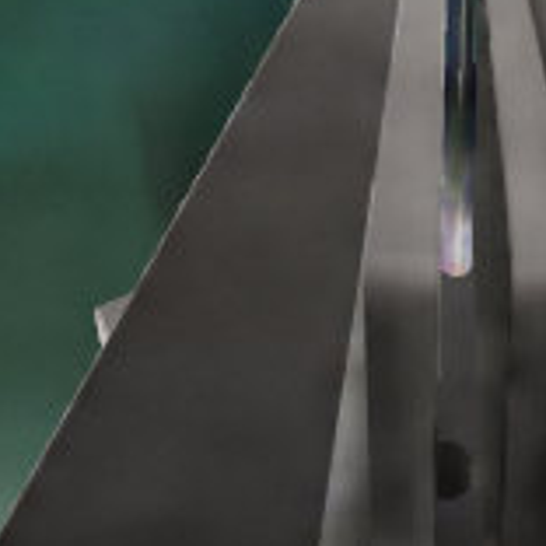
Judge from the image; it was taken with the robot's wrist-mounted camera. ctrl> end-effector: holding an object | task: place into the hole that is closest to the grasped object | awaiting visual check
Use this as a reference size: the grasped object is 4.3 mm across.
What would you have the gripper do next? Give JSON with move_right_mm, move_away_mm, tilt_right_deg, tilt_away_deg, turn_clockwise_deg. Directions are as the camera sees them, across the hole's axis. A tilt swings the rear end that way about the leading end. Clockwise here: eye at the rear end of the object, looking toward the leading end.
{"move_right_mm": -0.1, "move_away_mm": -8.5, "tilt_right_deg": 1, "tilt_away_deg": -4, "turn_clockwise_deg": 0}
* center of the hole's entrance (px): (445, 469)
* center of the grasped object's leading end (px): (455, 266)
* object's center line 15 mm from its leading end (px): (458, 129)
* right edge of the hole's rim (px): (474, 471)
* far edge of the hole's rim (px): (446, 441)
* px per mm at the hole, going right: 10.6
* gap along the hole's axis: 16.4 mm
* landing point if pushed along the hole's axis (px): (450, 386)
